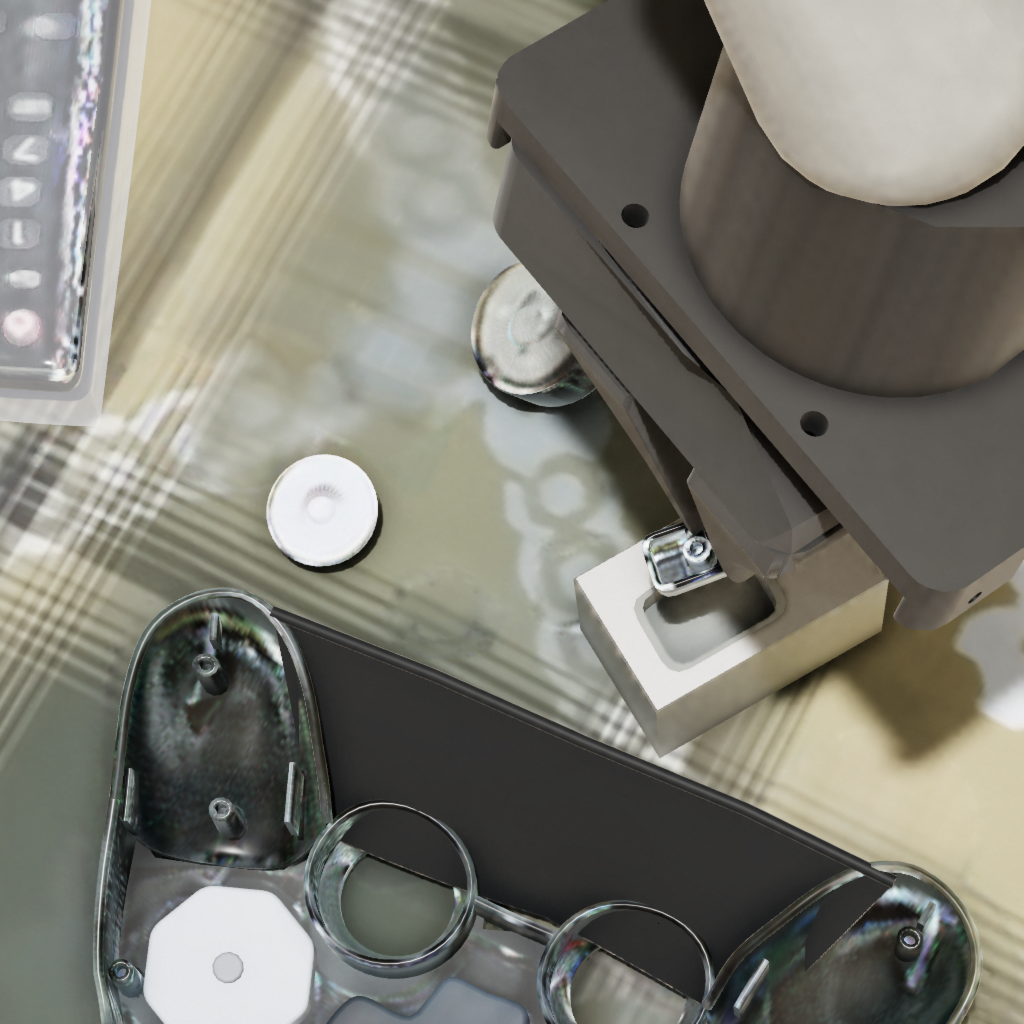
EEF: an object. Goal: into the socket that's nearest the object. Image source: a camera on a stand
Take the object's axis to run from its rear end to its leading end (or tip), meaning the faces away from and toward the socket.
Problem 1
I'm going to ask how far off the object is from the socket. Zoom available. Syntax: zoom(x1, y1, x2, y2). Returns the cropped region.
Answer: zoom(580, 440, 830, 690)
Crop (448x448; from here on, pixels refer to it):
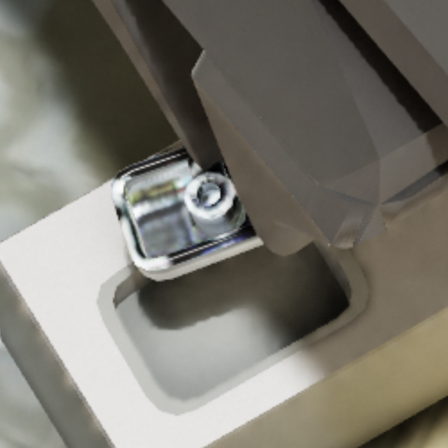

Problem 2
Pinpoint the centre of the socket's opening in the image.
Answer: (230, 295)

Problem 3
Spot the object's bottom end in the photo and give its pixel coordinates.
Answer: (223, 204)

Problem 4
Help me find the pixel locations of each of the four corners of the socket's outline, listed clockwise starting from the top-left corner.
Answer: (97, 289), (287, 181), (364, 301), (173, 411)

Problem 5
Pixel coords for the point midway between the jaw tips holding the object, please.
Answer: (287, 169)

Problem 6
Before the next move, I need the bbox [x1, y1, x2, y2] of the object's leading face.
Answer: [122, 127, 324, 282]

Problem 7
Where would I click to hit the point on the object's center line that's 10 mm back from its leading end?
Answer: (207, 177)

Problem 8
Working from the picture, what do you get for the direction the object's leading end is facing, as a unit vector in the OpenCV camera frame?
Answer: [0.20, 0.26, 0.94]

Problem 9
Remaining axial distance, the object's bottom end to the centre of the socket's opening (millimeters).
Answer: 22.9 mm

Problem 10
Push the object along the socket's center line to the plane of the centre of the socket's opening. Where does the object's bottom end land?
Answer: (224, 278)

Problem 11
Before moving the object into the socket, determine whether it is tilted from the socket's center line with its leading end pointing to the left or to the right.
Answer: Right

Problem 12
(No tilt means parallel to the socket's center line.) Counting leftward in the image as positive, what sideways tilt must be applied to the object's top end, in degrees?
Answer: -8.0°

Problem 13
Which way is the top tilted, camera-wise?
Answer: Toward the camera.

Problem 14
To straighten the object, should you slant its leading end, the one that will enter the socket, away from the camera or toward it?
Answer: toward

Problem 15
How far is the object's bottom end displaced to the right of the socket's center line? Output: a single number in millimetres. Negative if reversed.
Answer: -0.6

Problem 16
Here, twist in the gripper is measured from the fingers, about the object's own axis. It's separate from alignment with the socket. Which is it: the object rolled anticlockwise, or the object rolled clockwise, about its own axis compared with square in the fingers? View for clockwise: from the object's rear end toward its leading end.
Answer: Clockwise

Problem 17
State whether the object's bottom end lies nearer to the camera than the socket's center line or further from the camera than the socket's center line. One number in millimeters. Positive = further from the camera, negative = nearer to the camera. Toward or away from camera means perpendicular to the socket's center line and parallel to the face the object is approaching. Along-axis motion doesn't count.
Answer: 1.8

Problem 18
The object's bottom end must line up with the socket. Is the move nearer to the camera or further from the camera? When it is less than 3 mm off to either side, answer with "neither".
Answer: neither

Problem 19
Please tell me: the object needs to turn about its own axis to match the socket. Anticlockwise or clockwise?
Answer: Anticlockwise

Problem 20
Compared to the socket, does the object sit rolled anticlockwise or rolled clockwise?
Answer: Clockwise
